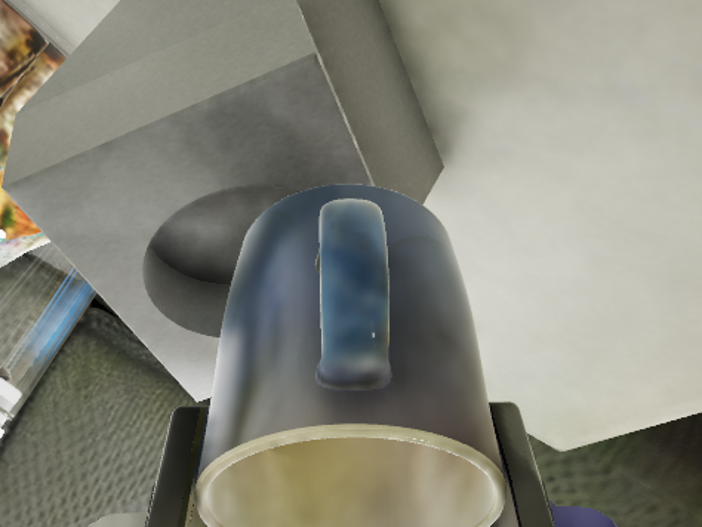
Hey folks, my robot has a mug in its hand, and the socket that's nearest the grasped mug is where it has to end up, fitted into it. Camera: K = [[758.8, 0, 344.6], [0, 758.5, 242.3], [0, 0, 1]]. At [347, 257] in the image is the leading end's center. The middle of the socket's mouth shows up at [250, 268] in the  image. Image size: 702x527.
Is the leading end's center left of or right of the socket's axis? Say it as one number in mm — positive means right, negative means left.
26.0
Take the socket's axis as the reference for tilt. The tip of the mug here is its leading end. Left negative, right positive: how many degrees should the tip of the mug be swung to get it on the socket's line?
-12°
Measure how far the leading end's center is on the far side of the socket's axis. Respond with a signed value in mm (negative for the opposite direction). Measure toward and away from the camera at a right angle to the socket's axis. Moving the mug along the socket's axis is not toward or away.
-14.5
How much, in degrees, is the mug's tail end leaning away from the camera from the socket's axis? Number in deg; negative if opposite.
3
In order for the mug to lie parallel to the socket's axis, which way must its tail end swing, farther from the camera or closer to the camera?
Closer
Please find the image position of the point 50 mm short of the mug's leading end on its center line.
[349, 433]
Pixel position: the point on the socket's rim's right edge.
[352, 244]
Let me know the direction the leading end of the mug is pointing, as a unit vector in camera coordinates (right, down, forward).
[-0.01, -0.73, 0.68]
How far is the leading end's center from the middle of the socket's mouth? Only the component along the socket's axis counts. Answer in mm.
19.3 mm
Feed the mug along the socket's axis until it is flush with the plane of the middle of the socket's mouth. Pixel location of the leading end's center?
[332, 210]
